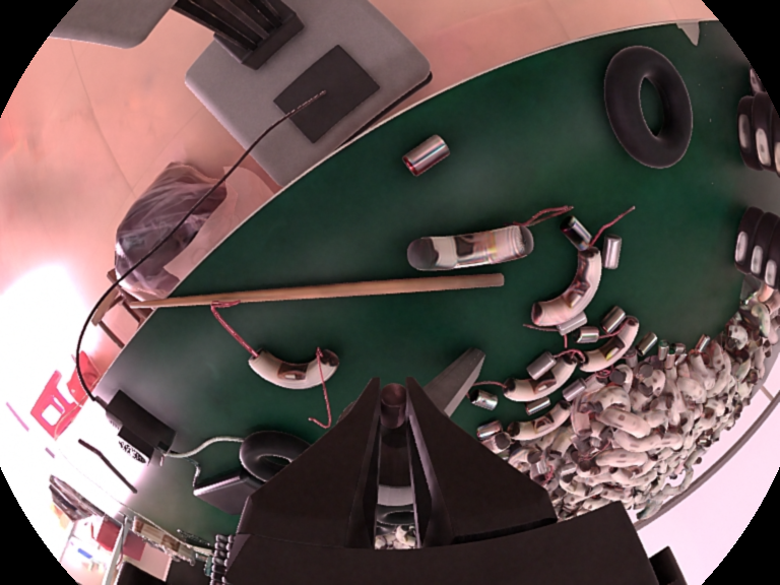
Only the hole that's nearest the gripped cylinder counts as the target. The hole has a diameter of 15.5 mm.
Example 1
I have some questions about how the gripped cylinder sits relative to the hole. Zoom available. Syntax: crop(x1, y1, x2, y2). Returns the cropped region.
crop(330, 360, 440, 470)
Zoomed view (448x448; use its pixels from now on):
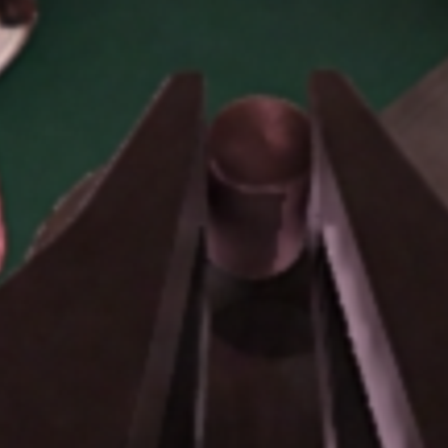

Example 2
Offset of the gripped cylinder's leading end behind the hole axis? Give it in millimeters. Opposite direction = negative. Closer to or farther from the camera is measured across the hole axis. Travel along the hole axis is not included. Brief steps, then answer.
Leading end at [252, 236], hole at [272, 297]
Gap along the axis ≈ 3.8 mm
Pushed straight in, it lands at [249, 257]
Its miss has a component of 36.9 px away from the viewer
Scale that way ≈ 7.3 px/mm
Offset = 36.9 / 7.3 = 5.1 mm
Answer: 5.1

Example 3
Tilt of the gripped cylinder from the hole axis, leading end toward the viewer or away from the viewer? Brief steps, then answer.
Leading end at [252, 236]
10 mm back along its center line: [257, 186]
If it were straight, that would be at [260, 175]
The difference has a component of 10.5 px toward the viewer
At about 7.38 px/mm, that's 10.5 / 7.38 = 1.4 mm
Its tail end leans asin(1.4 / 10) = 8° that way, so its leading end points away from the viewer
Answer: Away

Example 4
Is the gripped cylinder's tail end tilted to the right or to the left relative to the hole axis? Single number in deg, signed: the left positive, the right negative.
0

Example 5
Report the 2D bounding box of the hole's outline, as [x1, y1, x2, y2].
[198, 241, 347, 357]

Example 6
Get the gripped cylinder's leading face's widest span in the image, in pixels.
104 px

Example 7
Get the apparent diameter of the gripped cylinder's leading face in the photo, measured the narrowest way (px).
86 px

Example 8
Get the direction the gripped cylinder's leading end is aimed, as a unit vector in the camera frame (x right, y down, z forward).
[-0.05, 0.81, 0.58]
